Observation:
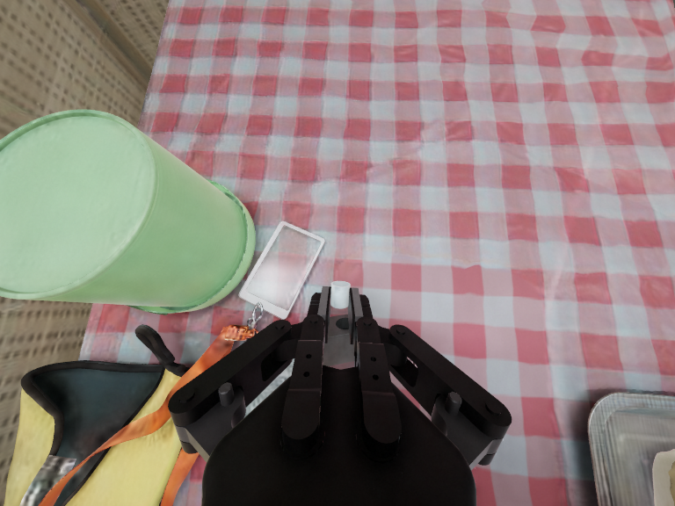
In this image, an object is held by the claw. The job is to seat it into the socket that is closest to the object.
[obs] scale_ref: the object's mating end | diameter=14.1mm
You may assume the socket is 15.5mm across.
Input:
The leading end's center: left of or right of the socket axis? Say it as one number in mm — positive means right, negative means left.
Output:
-3.9
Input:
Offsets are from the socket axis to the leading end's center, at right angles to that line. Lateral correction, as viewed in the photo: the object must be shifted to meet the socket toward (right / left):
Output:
Right
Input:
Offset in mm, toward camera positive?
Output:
2.4 mm
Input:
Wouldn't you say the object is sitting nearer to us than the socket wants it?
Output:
Yes
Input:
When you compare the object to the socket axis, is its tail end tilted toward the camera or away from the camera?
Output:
away
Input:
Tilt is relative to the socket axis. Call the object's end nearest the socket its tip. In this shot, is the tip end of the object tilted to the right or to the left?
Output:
It's tilted to the left.
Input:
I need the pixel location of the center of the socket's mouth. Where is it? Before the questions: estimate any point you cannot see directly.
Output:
x=345, y=323
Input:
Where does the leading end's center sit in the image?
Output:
x=339, y=305
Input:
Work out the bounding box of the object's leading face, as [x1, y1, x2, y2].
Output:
[330, 301, 348, 309]
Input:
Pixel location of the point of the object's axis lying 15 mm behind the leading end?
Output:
x=340, y=286
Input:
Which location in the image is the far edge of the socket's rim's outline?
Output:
x=344, y=317
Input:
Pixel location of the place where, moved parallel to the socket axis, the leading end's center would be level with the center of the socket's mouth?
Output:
x=340, y=325
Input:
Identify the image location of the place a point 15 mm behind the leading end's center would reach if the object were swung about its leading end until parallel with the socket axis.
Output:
x=338, y=287
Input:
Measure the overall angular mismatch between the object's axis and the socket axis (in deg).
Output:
10°
